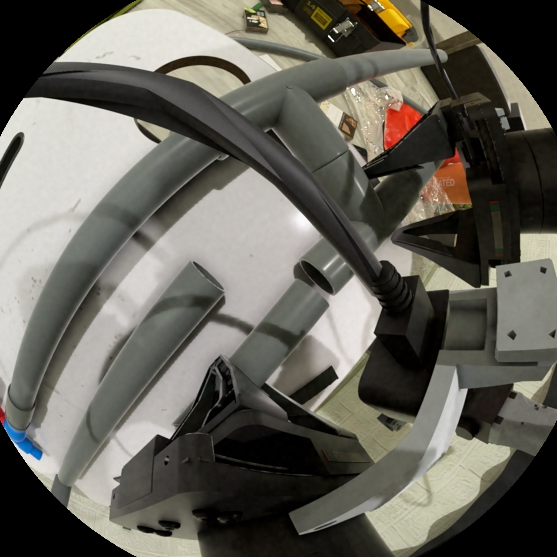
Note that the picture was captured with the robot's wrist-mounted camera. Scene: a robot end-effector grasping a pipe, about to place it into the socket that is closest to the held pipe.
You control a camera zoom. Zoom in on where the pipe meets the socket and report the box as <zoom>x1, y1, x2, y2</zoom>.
<zoom>230, 240, 400, 410</zoom>
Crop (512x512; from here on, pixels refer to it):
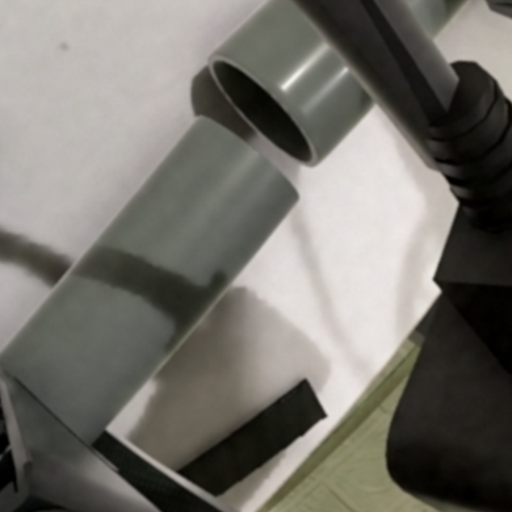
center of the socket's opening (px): (262, 111)
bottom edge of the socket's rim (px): (309, 160)
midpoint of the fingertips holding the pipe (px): (12, 397)

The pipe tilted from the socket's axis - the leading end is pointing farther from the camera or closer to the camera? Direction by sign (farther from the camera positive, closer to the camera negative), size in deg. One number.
-1.8

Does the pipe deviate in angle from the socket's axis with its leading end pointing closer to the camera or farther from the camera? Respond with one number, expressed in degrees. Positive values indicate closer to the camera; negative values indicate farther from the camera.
1.8

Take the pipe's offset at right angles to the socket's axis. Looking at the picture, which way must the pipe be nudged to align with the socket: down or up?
Up

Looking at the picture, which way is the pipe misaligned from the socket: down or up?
Down
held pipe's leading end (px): (248, 157)
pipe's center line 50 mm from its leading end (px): (87, 349)
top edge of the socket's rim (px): (214, 63)

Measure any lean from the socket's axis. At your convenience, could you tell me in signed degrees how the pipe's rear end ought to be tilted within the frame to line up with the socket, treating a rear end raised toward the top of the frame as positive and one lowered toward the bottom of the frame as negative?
+6.9°

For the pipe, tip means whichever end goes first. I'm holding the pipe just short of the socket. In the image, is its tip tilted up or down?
Up
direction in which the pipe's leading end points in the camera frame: [0.64, -0.76, 0.10]
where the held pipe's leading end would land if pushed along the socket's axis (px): (280, 126)
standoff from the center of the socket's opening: 9.1 mm

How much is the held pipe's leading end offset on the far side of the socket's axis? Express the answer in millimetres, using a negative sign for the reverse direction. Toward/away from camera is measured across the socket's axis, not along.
-1.9
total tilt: 7.1 degrees
